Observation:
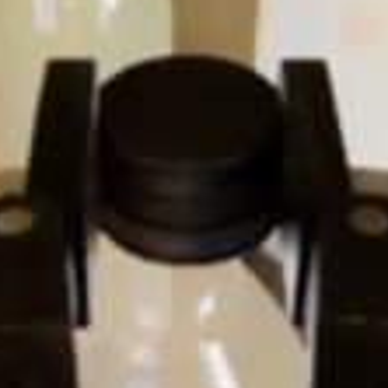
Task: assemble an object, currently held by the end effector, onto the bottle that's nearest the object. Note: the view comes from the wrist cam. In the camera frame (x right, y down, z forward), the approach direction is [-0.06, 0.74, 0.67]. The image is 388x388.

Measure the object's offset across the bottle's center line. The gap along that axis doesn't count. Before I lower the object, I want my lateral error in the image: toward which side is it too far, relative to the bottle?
The right.
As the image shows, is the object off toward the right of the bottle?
Yes
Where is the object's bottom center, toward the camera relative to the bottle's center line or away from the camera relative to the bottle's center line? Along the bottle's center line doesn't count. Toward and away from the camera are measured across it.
toward
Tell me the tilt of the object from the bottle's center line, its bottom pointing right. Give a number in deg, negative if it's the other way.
1
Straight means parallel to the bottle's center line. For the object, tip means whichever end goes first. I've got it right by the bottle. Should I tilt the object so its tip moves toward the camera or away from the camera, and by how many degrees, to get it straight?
Tip away from the camera, 7°
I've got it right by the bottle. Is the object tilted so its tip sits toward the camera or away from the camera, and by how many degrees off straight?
Tip toward the camera, 7°
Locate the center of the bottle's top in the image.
(166, 210)
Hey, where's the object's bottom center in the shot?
(188, 203)
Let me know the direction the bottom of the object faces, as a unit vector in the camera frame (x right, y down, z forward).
[-0.04, 0.81, 0.58]
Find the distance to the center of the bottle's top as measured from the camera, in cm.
17.5 cm
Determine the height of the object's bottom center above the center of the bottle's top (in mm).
3.6
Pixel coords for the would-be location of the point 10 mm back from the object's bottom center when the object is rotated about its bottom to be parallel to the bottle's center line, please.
(189, 157)
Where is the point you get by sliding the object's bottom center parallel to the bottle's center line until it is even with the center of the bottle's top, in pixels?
(188, 218)
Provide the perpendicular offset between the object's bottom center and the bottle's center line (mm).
3.9
